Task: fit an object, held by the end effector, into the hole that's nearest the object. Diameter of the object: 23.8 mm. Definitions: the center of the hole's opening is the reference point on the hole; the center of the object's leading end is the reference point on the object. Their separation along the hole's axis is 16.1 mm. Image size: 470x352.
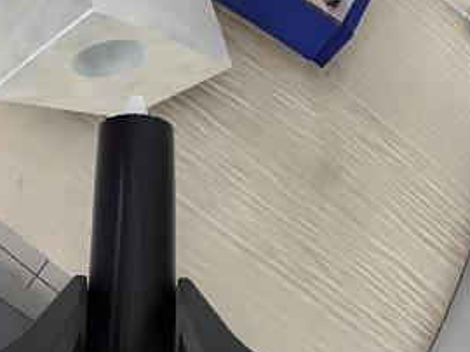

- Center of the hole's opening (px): (110, 60)
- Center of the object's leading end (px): (136, 98)
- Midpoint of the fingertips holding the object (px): (131, 293)
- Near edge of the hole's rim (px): (105, 41)
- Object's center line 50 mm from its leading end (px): (132, 256)
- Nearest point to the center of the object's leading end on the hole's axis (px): (119, 103)
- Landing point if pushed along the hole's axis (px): (126, 54)
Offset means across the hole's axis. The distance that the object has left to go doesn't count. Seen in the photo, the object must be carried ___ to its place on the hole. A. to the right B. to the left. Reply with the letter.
B
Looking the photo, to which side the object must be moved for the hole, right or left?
Left
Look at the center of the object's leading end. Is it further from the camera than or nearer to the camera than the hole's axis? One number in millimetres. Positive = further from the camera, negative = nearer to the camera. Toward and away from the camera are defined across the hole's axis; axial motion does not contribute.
-1.5
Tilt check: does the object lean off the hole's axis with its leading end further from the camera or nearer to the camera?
Further
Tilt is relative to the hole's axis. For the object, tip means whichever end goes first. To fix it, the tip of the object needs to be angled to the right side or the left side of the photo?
It needs to be angled to the left side.
